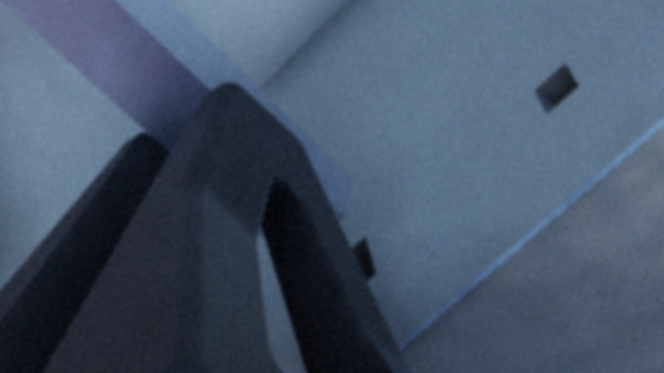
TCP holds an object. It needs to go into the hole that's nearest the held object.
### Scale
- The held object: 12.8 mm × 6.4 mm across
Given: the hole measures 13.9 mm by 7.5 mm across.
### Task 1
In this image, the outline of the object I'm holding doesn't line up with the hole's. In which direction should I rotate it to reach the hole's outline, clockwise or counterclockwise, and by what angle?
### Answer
Counterclockwise, 23.8°.

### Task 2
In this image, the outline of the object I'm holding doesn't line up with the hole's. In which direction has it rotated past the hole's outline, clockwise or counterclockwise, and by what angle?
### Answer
Clockwise, 23.8°.

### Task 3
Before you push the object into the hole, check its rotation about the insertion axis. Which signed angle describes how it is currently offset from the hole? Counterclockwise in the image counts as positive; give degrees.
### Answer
-23.8°

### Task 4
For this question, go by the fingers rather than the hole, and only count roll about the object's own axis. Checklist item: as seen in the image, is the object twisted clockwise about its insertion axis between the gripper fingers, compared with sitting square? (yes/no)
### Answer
Yes

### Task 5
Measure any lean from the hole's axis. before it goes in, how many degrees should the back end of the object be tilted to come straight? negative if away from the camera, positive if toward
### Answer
-2.6°

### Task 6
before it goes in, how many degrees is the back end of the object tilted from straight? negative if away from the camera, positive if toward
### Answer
+2.6°

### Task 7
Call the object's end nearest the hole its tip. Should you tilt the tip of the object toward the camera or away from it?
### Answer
toward

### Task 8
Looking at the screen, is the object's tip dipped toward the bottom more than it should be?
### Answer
Yes

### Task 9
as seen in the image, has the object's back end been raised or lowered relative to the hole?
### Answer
it's been raised.

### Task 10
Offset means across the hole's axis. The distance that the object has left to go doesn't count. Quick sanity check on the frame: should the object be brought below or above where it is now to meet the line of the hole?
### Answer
Below

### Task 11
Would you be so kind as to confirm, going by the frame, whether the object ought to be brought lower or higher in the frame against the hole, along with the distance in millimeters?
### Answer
Lower, 6.6 mm

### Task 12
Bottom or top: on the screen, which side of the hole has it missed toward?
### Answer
top
